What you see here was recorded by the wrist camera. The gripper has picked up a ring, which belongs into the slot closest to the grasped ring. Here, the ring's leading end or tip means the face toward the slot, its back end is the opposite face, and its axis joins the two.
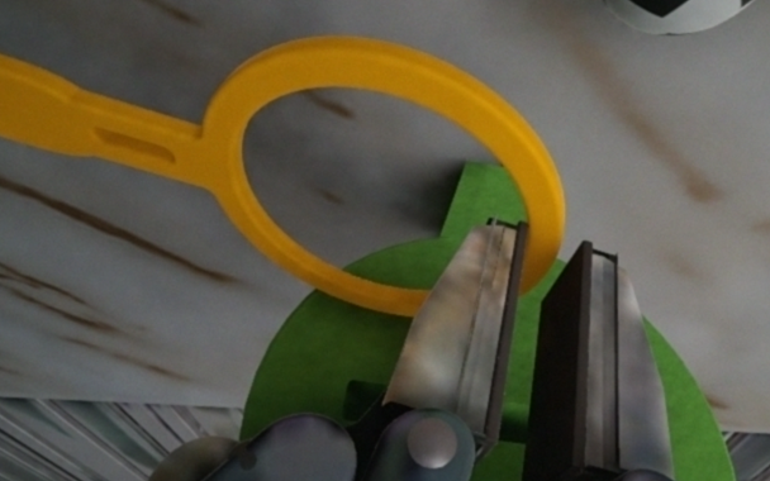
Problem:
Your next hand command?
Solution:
Tilt the ring's back end 4.7° away from the viewer, pivoting on its leading end. Twist it 8.3° anticlockwise, as seen from its back end. Move the ring 35 mm to the right and 14 mm toward the viewer. Then guide it straight in.
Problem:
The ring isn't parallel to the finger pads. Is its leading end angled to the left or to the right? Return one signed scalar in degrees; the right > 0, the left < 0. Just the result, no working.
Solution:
+0.4
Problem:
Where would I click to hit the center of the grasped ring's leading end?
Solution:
[367, 301]
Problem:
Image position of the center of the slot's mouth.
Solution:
[504, 420]
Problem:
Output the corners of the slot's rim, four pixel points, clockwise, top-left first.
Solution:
[348, 379], [648, 422], [657, 461], [340, 419]
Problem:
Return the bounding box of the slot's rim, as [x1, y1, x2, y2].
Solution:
[340, 379, 657, 461]
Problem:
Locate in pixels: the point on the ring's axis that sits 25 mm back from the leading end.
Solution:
[378, 232]
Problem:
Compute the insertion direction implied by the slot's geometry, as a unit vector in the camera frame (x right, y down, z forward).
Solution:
[-0.21, 0.66, 0.73]
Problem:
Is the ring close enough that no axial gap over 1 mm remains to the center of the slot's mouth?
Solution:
Yes
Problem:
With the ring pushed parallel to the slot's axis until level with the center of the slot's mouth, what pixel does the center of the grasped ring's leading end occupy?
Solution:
[367, 302]
